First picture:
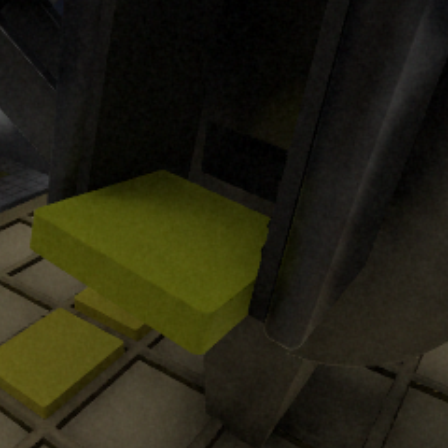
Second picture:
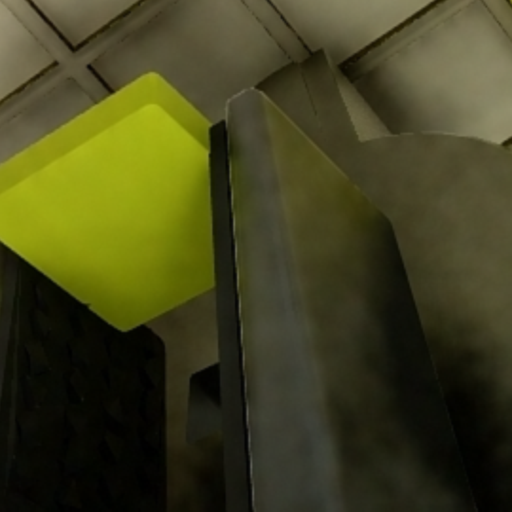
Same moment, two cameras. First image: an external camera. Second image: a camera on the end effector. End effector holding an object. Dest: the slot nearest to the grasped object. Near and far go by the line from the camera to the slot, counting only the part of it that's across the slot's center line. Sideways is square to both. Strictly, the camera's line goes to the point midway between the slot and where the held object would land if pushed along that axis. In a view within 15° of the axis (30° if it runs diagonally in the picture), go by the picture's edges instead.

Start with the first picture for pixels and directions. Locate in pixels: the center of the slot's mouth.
(276, 175)
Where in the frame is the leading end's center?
(227, 214)
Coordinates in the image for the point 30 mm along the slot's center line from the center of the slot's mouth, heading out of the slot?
(161, 255)
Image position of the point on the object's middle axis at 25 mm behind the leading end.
(106, 277)
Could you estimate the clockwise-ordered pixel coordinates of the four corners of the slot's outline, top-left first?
(207, 120), (370, 181), (355, 239), (201, 171)
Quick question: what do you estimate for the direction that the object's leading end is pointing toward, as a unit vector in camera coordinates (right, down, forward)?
[0.53, -0.11, 0.84]
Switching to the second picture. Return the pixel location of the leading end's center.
(209, 271)
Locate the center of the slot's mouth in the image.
(294, 360)
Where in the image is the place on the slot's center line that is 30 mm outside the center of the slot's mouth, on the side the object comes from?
(133, 186)
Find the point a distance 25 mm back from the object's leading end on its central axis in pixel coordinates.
(57, 143)
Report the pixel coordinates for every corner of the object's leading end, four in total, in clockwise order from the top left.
(123, 299), (300, 205), (305, 241), (122, 335)
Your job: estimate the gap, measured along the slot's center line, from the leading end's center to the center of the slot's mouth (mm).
15.8 mm
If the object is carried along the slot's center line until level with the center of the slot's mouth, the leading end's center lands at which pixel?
(291, 360)
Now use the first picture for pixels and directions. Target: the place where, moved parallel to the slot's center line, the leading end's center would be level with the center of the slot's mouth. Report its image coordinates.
(278, 178)
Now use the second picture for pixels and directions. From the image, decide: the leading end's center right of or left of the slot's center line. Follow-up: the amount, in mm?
left, 0.2 mm
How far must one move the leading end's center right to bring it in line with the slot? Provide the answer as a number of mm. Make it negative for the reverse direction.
0.2
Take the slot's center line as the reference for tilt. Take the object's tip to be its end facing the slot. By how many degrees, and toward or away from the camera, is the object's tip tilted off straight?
7 degrees, away from the camera.
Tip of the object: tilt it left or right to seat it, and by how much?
Left by 6°
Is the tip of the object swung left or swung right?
It's swung right.
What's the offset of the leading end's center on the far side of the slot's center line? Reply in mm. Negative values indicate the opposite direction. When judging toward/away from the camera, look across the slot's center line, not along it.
0.5
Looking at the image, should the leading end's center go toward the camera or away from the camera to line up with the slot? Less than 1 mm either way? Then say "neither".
neither
